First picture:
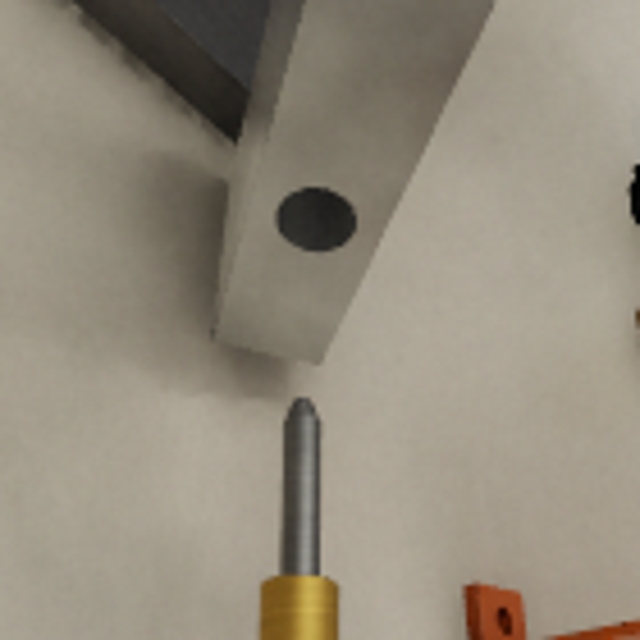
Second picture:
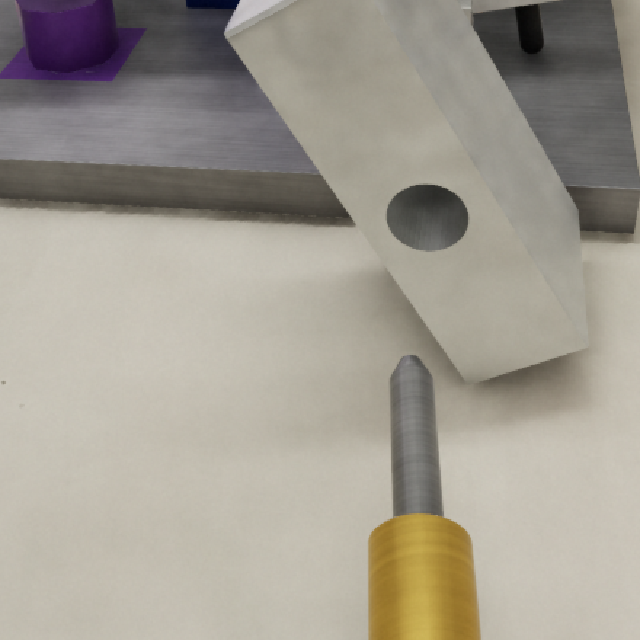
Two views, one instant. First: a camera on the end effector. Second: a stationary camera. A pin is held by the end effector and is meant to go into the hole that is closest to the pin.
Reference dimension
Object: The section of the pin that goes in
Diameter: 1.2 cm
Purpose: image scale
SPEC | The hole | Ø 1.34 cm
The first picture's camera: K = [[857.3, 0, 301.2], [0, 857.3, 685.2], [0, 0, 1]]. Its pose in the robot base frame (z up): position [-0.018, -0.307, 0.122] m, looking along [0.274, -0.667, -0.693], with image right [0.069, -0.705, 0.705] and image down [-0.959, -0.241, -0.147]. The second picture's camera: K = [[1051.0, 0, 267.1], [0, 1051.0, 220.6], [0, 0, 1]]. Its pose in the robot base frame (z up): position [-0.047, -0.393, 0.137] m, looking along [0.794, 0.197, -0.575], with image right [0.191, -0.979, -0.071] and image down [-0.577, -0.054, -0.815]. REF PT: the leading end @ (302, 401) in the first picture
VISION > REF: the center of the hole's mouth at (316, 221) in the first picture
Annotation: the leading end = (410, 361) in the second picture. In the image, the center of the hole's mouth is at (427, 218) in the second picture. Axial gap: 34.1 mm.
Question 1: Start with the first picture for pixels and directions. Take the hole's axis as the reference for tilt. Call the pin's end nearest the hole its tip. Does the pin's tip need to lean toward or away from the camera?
It needs to lean away from the camera.
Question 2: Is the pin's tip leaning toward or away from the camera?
It's leaning toward the camera.
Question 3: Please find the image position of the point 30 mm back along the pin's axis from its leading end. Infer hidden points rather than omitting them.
(299, 589)
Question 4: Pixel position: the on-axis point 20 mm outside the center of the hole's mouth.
(308, 323)
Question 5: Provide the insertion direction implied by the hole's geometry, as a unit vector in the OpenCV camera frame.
[0.07, -0.96, 0.27]
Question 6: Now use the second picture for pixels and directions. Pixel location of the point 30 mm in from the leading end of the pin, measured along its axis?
(419, 549)
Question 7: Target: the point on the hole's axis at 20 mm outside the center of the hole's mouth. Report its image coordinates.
(417, 296)
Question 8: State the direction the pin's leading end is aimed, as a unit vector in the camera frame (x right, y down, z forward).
[0.07, -0.62, 0.79]
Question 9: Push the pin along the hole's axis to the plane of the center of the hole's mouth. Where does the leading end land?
(427, 218)
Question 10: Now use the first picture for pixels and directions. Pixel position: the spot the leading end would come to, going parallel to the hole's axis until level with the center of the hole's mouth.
(316, 221)
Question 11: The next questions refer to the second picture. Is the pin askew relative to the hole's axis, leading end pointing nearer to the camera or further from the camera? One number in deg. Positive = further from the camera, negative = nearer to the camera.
-2
